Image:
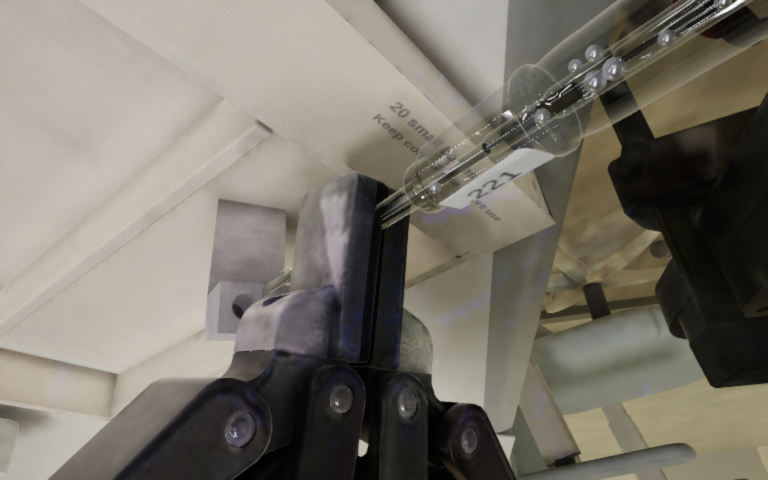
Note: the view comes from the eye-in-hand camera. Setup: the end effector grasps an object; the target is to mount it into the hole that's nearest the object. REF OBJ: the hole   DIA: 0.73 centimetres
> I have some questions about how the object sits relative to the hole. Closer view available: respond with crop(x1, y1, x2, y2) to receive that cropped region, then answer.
crop(210, 250, 320, 360)
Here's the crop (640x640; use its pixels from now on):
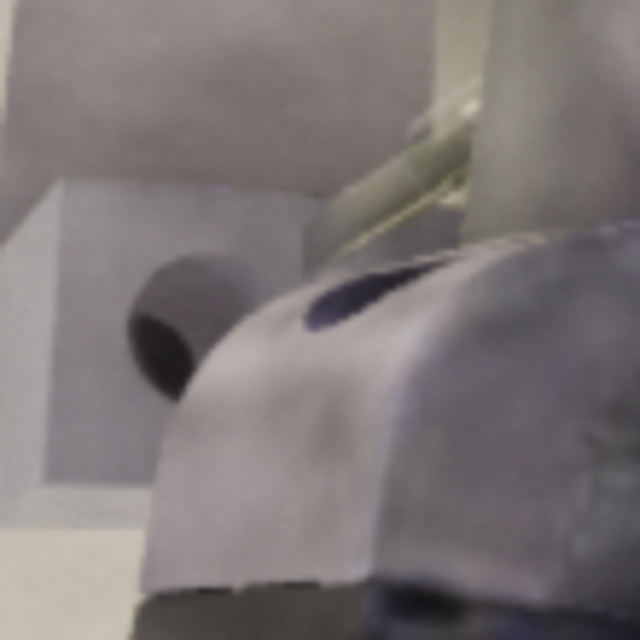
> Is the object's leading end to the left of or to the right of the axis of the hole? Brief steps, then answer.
Leading end at [306, 254], hole at [207, 329]
Gap along the axis ≈ 4.2 mm
Pushed straight in, it lands at [289, 265]
Its miss has a component of 77.5 px to the right
Scale that way ≈ 21.37 px/mm
Offset = 77.5 / 21.37 = 3.6 mm
Final answer: Right
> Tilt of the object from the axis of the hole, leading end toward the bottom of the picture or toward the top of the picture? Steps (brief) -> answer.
Leading end at [306, 254]
10 mm back along its center line: [414, 183]
If it were straight, that would be at [352, 223]
The difference has a component of 46.1 px toward the top of the picture
At about 22.52 px/mm, that's 46.1 / 22.52 = 2.0 mm
Its back end leans asin(2.0 / 10) = 12° that way, so its leading end points toward the bottom of the picture
Final answer: Down
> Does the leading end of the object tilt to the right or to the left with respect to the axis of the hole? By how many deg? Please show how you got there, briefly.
Leading end at [306, 254]
10 mm back along its center line: [414, 183]
If it were straight, that would be at [352, 223]
The difference has a component of 63.2 px to the right
At about 22.62 px/mm, that's 63.2 / 22.62 = 2.8 mm
Its back end leans asin(2.8 / 10) = 16° that way, so its leading end points to the left
Final answer: 16 deg left
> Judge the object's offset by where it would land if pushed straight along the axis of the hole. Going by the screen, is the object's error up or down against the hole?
The error is up on the screen.
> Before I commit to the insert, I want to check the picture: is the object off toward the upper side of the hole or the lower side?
It's off toward the upper side in the picture.
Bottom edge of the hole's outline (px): [202, 407]
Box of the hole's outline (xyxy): [128, 252, 285, 406]
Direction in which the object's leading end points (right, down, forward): [-0.63, 0.38, 0.68]
